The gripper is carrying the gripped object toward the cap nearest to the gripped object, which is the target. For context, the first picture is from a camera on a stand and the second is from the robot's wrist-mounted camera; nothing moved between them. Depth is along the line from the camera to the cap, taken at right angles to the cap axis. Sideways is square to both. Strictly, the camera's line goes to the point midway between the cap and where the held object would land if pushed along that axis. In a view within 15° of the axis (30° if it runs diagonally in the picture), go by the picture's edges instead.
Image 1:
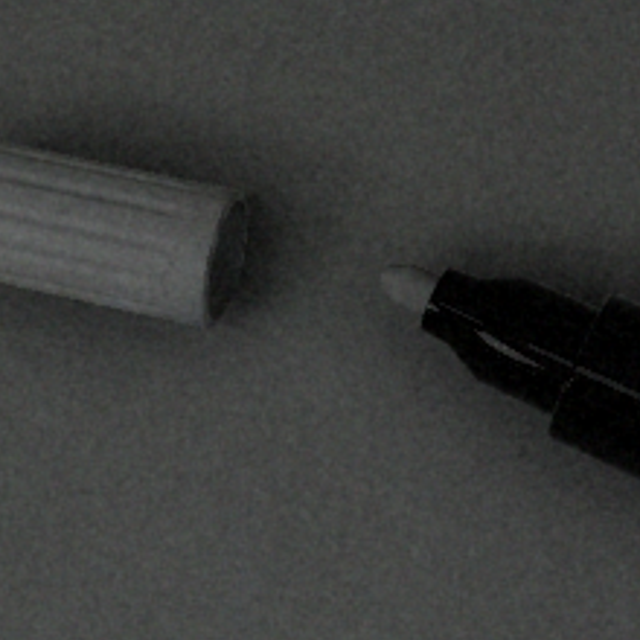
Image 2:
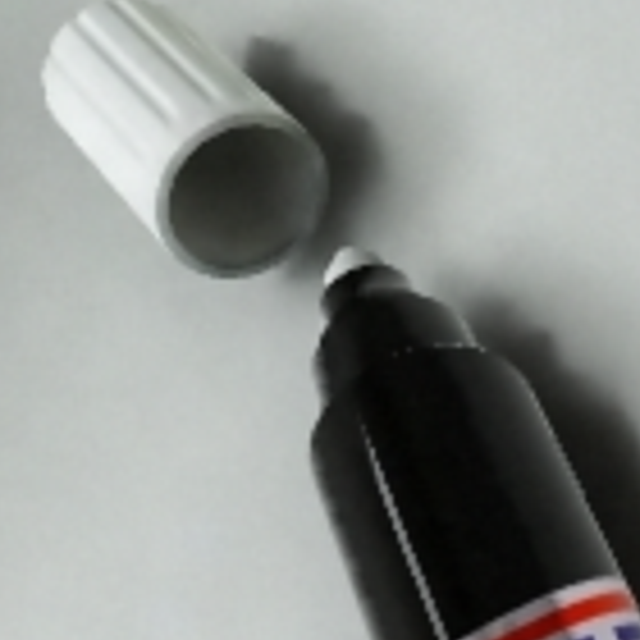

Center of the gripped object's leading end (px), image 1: x=379, y=273
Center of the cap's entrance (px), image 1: x=227, y=260
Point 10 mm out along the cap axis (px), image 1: x=330, y=282
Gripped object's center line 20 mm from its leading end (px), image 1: x=569, y=359
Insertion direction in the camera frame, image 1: [-0.98, -0.21, -0.01]
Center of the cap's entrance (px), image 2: x=244, y=197
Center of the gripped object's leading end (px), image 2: x=347, y=255
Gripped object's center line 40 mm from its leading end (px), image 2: x=505, y=627
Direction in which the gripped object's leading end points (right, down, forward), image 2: [-0.40, -0.56, 0.72]
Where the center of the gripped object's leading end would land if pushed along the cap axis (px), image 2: x=272, y=180
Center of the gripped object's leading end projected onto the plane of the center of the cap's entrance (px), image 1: x=235, y=242

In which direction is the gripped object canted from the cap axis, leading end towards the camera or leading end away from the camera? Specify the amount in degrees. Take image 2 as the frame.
Towards, 2 deg

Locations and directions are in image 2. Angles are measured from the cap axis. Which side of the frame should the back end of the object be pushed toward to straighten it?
Right

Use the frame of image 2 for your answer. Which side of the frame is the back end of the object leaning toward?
Left
